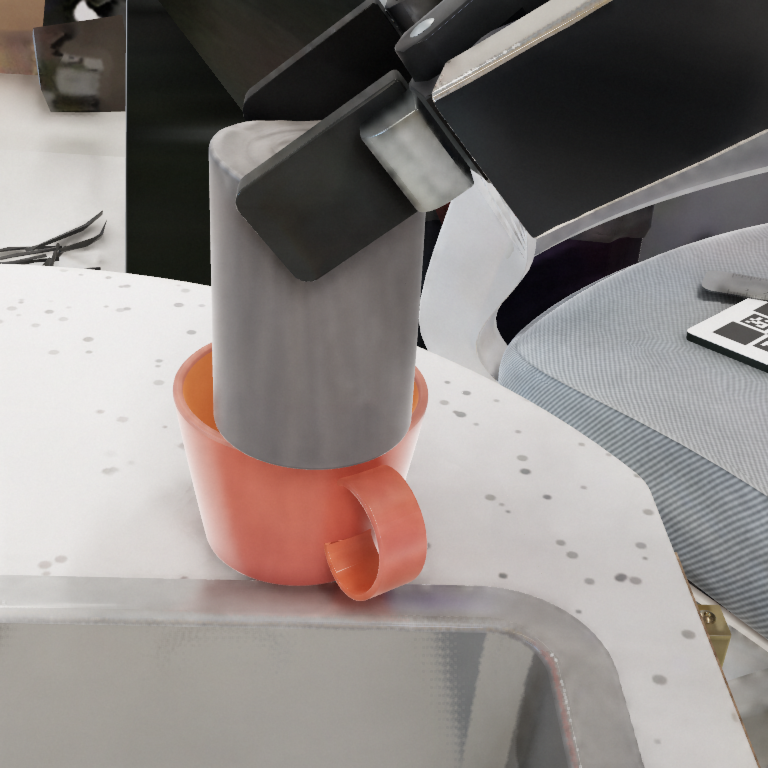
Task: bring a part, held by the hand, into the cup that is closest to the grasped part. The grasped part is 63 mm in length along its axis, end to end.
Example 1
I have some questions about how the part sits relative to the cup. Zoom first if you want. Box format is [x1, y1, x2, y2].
[90, 150, 560, 620]
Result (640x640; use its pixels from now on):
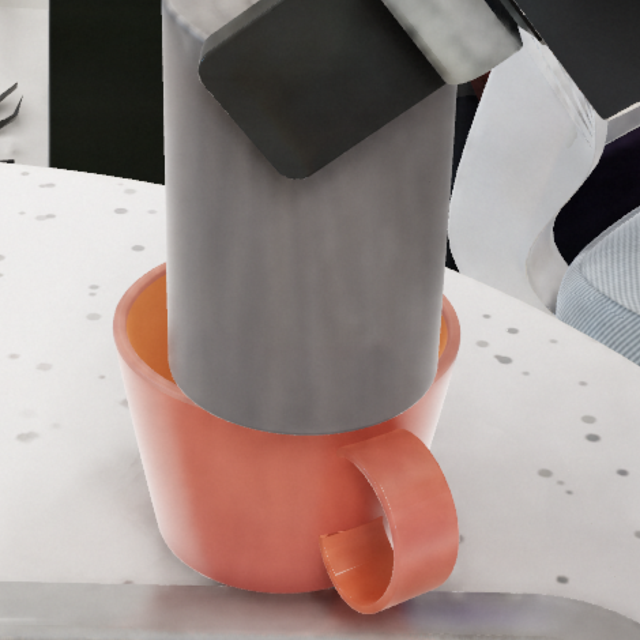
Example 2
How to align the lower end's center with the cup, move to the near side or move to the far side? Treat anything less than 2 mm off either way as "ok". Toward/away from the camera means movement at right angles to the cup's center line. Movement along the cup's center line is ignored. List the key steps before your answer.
Lower end at [303, 360], cup at [288, 318]
Gap along the axis ≈ 0.5 mm
Pushed straight in, it lands at [303, 363]
Its miss has a component of 43.8 px to the near side
Scale that way ≈ 3.16 px/mm
Offset = 43.8 / 3.16 = 13.9 mm
So: far side
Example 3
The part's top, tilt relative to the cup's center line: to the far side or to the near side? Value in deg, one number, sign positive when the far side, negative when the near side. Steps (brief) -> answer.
If it were straight, the part would be seen about 58° from end-on
It's seen about 57° from end-on
Its top leans 58 - 57 = 1° to the near side, so its lower end points to the far side
So: -1
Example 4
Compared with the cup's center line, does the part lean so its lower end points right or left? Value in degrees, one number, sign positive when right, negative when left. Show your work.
Lower end at [303, 360]
30 mm back along its center line: [308, 194]
If it were straight, that would be at [309, 193]
The difference has a component of 1.7 px left
At about 6.6 px/mm, that's 1.7 / 6.6 = 0.3 mm
Its top leans asin(0.3 / 30) = 1° that way, so its lower end points right
So: 1
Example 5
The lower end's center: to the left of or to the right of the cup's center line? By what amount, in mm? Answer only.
2.7 mm right
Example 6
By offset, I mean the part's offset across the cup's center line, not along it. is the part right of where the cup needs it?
yes
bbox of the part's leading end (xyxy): [168, 292, 436, 438]
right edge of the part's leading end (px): [437, 364]
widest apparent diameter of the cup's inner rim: 318 px
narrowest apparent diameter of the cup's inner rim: 164 px
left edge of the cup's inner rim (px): [126, 313]
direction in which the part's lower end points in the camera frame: [-0.05, 0.85, 0.52]
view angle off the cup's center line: 59°
